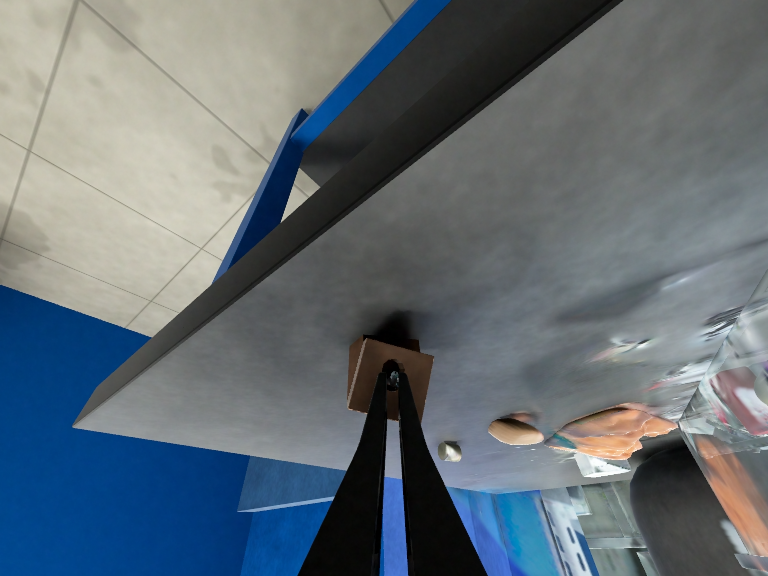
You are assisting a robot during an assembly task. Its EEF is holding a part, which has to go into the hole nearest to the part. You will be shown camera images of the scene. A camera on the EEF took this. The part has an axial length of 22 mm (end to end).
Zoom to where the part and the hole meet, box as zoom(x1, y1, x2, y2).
zoom(340, 340, 440, 440)
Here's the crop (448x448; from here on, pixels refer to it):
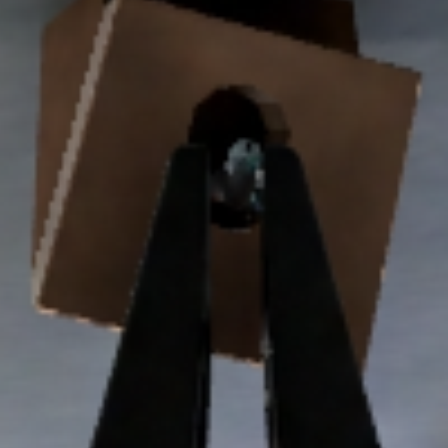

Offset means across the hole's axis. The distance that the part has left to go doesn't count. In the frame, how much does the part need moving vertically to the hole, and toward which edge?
6 mm, toward the top edge

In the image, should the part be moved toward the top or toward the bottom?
Top

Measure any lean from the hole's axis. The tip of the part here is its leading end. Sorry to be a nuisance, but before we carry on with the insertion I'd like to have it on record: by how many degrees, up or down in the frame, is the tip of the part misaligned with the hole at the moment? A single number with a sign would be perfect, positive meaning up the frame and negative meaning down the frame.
-13°

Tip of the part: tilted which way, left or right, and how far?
7° to the right

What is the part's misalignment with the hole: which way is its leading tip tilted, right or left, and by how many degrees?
Right, 7 degrees

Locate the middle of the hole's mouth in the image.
(239, 135)

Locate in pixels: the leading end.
(235, 199)

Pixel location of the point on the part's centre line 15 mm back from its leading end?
(242, 172)

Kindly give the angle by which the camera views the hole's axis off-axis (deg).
10

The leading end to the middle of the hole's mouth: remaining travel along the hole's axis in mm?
Unclear from nearly end-on: about 0 to 15 mm. A look from the side would help.

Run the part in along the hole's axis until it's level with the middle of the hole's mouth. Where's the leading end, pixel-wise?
(225, 195)

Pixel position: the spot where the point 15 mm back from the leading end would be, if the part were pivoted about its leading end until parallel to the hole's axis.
(263, 209)
